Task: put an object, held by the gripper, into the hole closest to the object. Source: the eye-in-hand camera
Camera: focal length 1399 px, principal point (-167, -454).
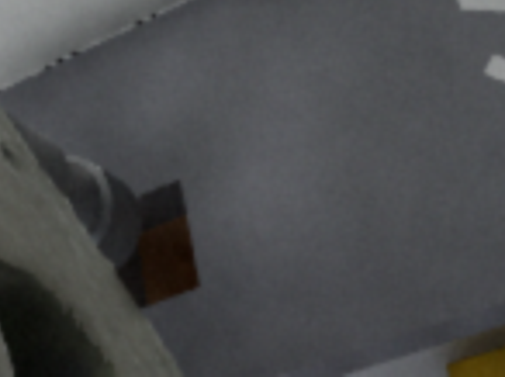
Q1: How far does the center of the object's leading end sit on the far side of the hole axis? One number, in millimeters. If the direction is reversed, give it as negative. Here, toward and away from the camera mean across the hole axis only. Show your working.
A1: Leading end at (102, 224), hole at (146, 248)
Gap along the axis ≈ 6.9 mm
Pushed straight in, it lands at (149, 251)
Its miss has a component of 3.8 px towards the camera
Scale that way ≈ 9.3 px/mm
Offset = 3.8 / 9.3 = 0.4 mm
So: -0.4

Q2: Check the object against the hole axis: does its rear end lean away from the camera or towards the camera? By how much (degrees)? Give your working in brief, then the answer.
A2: Leading end at (102, 224)
10 mm back along its center line: (47, 194)
If it were straight, that would be at (28, 182)
The difference has a component of 20.4 px towards the camera
At about 9.06 px/mm, that's 20.4 / 9.06 = 2.3 mm
Its rear end leans asin(2.3 / 10) = 13° that way, so its leading end points away from the camera
So: Towards, 13°

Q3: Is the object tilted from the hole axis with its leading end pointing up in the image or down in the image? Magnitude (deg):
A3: Up, 1°
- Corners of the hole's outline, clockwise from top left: (98, 213), (180, 178), (200, 286), (112, 319)
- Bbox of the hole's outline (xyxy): [98, 178, 200, 319]
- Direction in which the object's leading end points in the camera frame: [0.57, 0.54, 0.62]
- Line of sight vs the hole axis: 40°
